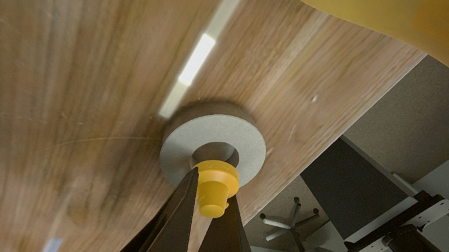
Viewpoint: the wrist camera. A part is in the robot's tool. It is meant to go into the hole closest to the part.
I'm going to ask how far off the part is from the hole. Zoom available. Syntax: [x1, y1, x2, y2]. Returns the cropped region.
[140, 100, 260, 220]
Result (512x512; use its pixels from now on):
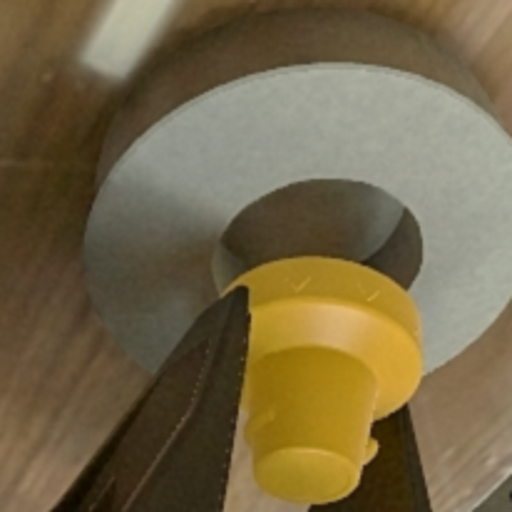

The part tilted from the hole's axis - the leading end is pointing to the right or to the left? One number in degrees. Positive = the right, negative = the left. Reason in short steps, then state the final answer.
Leading end at (317, 327)
30 mm back along its center line: (306, 475)
If it were straight, that would be at (339, 465)
The difference has a component of 34.6 px to the left
At about 6.1 px/mm, that's 34.6 / 6.1 = 5.7 mm
Its back end leans asin(5.7 / 30) = 11° that way, so its leading end points to the right
Answer: 11

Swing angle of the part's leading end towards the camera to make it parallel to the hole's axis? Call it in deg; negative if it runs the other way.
-4

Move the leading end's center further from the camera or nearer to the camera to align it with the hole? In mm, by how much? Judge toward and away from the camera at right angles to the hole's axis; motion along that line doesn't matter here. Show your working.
Leading end at (317, 327), hole at (320, 263)
Gap along the axis ≈ 11.4 mm
Pushed straight in, it lands at (311, 286)
Its miss has a component of 20.8 px further from the camera
Scale that way ≈ 3.54 px/mm
Offset = 20.8 / 3.54 = 5.9 mm
Answer: nearer, 5.9 mm

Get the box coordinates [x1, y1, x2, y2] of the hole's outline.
[212, 178, 423, 337]

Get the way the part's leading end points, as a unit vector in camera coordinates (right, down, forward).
[0.02, -0.60, 0.80]

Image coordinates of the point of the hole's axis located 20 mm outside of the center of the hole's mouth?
(333, 338)

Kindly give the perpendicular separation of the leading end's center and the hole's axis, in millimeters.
6.4 mm
